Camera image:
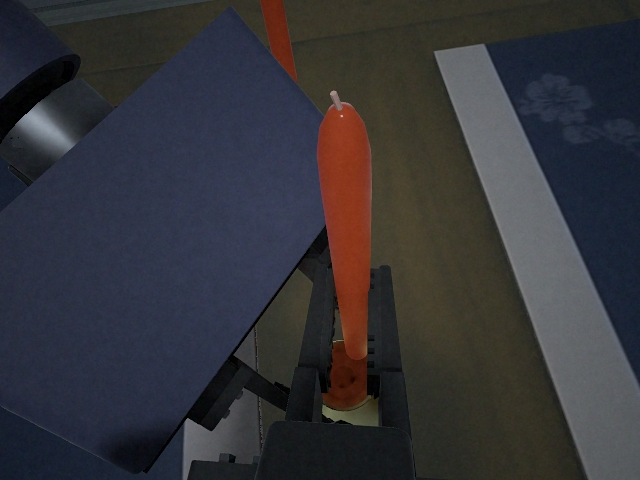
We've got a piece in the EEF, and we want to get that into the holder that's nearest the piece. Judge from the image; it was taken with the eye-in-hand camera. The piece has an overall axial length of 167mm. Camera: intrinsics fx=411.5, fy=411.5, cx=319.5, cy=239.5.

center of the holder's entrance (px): (343, 373)
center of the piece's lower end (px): (356, 348)
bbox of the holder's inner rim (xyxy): [312, 343, 373, 406]
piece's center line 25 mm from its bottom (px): (356, 335)
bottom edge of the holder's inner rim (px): (343, 406)
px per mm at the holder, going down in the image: 2.1
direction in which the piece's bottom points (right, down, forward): [0.09, 0.47, 0.88]
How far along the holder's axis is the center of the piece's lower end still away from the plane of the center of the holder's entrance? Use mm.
Unclear when looking along the axis: probably 0 to 17 mm. A look from the side would settle it.
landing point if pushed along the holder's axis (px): (356, 349)
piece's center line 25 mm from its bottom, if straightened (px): (356, 336)
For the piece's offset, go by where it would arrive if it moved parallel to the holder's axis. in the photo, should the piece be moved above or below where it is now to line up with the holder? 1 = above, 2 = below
2
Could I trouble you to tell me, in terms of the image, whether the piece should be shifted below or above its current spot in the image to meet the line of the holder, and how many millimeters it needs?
Below, 12 mm
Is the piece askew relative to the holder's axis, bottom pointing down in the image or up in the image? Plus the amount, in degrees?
1 degree down
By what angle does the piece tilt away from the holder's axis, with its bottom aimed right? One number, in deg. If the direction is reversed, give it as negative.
0
